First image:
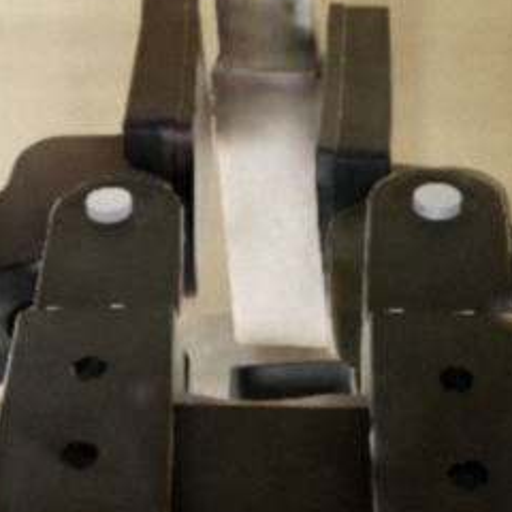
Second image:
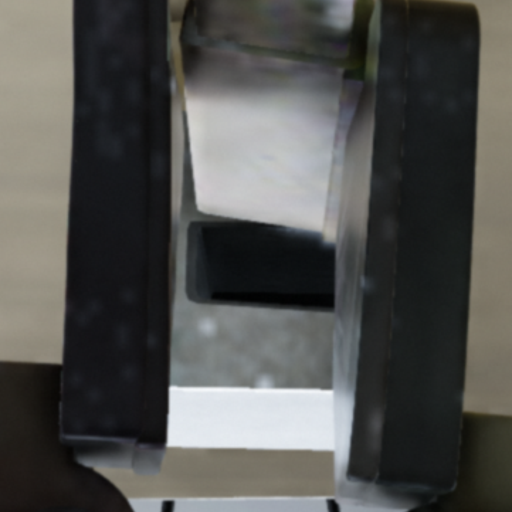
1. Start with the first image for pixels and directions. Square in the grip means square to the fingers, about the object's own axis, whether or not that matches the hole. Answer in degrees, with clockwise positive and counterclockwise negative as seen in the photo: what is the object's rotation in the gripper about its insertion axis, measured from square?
+8°
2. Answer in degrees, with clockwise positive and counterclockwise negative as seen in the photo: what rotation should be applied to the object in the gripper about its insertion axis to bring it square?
-8°
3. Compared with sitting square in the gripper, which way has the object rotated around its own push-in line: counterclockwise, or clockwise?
It has rotated clockwise, by 8 degrees.
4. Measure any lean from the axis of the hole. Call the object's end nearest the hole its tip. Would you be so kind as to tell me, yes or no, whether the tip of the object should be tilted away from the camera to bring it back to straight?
Yes
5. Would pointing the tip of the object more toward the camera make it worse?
Yes
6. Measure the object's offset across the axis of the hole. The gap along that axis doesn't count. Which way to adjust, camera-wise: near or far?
Near.
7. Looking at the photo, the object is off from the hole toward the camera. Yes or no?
No
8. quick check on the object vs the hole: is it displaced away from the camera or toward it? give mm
away from the camera, 6.2 mm
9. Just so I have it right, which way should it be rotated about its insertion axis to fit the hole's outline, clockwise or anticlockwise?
Anticlockwise
